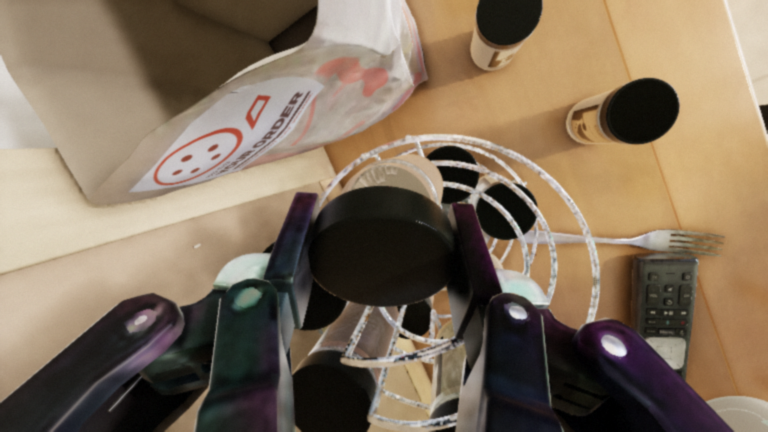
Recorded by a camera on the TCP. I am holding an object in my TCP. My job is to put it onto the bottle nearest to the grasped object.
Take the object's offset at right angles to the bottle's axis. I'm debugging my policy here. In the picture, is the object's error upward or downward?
Downward

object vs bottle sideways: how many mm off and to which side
5 mm, right

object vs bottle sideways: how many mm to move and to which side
5 mm, left

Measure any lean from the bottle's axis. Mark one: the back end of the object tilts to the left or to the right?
right

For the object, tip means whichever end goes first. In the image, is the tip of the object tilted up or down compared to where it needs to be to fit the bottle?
up
